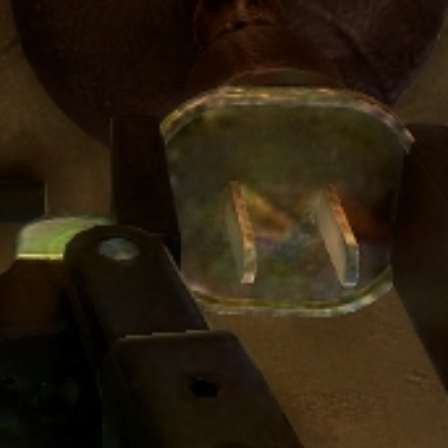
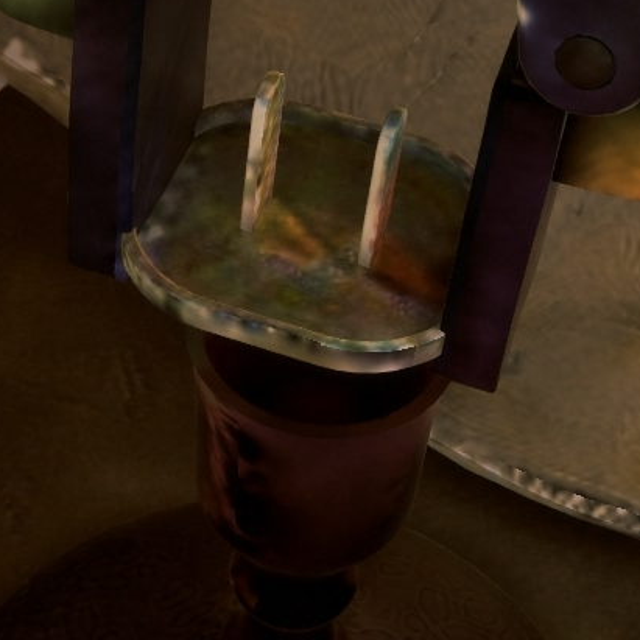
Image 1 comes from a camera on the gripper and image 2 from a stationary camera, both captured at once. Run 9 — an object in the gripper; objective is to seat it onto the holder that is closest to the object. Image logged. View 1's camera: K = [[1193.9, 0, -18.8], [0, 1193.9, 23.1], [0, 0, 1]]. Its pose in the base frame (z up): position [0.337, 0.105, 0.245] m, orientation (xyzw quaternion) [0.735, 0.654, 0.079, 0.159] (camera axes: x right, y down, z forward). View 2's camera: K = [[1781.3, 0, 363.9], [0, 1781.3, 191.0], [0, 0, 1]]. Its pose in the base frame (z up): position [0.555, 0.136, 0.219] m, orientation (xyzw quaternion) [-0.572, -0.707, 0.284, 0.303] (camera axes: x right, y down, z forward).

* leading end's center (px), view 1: (276, 198)
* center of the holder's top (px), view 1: (282, 163)
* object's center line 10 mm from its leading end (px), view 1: (288, 234)
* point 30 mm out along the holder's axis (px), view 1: (316, 269)
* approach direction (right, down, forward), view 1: [0.09, -0.34, 0.94]
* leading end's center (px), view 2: (312, 239)
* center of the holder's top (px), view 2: (322, 333)
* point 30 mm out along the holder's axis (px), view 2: (350, 118)
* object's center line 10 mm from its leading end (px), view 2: (322, 166)
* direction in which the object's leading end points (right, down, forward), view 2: [-0.12, 0.74, 0.66]
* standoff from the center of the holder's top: 1.24 cm
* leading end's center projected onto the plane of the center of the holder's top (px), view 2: (302, 323)
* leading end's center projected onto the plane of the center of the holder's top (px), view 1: (265, 158)
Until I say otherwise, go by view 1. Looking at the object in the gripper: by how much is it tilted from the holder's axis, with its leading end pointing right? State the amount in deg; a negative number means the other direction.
-1.0
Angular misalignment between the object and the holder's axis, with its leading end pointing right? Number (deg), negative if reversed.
-1.0
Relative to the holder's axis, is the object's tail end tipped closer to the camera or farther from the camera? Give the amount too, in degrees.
0.7° farther
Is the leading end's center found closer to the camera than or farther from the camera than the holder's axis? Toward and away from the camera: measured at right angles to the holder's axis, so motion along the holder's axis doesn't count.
closer
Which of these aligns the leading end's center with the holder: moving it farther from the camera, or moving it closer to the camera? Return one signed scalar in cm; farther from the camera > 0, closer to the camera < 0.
0.15
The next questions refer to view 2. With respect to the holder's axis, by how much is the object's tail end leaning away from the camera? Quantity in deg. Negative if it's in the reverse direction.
-0.6
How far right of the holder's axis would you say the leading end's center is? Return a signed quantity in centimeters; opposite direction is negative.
-0.23
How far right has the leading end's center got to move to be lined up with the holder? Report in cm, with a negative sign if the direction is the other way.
0.23
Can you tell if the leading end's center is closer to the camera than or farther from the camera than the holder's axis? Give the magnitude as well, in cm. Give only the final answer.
0.12 cm farther
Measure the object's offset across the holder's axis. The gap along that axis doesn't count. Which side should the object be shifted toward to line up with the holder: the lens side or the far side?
the lens side
